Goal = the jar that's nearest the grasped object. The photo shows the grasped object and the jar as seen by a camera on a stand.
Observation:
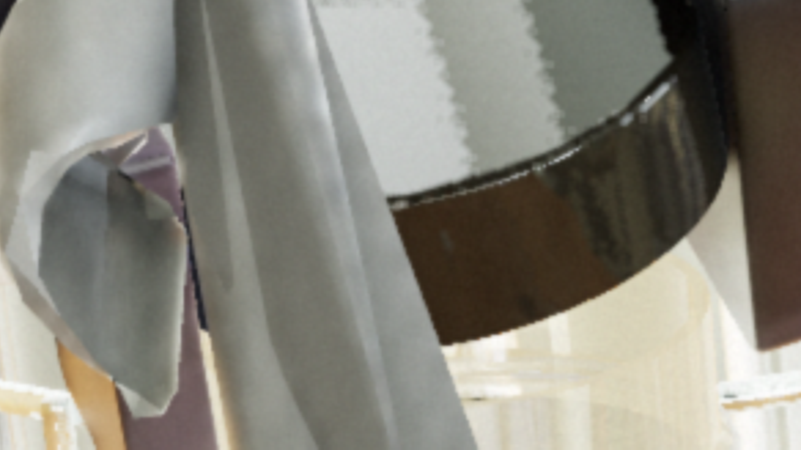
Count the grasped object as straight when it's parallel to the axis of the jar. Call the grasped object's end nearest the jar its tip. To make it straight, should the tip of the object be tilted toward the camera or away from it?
The tip should be tilted 9° toward the camera.
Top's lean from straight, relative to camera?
9° toward the camera.
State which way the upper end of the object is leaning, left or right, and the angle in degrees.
Left, 6 degrees
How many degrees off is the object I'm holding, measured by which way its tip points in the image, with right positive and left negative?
6°
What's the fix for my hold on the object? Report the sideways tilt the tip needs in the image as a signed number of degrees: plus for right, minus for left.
-6°
